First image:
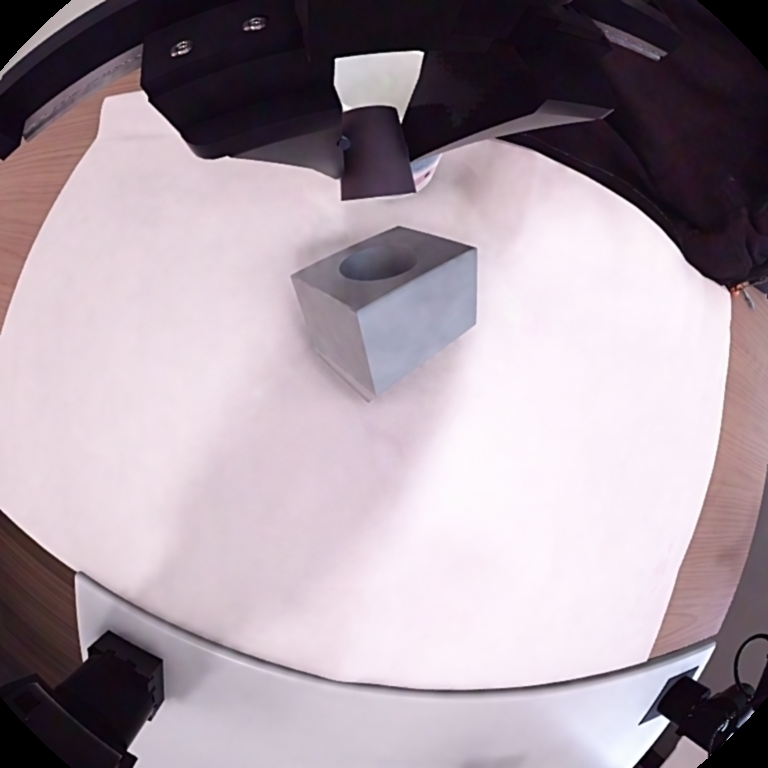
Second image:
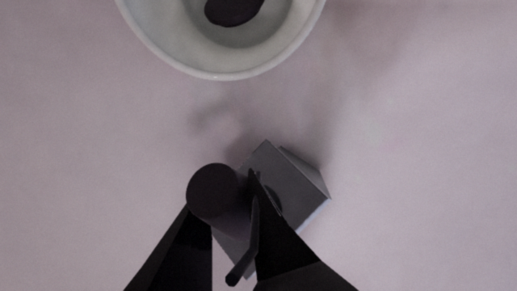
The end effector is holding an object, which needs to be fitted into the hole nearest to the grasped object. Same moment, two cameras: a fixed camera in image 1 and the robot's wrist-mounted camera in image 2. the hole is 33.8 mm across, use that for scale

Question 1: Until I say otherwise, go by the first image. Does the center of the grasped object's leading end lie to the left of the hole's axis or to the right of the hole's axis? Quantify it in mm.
4 mm right

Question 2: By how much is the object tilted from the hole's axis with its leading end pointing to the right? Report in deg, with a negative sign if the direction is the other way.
-3

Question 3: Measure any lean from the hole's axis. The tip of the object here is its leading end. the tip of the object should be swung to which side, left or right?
right

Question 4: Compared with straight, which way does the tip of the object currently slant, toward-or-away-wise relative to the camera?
Toward the camera

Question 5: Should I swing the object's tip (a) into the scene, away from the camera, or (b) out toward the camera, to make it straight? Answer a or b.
a
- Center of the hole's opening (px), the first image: [378, 261]
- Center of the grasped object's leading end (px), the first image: [378, 195]
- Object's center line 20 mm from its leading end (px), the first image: [372, 146]
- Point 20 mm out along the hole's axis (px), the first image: [370, 217]
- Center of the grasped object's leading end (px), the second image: [243, 208]
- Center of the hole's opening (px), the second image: [254, 211]
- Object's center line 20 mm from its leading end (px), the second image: [226, 199]
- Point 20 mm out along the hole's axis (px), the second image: [241, 212]
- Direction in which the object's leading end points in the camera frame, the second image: [0.29, 0.42, 0.86]
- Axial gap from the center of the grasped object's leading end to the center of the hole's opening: 28 mm
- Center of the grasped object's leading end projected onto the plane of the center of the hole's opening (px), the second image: [260, 208]
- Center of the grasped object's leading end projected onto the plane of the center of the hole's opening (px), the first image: [388, 258]
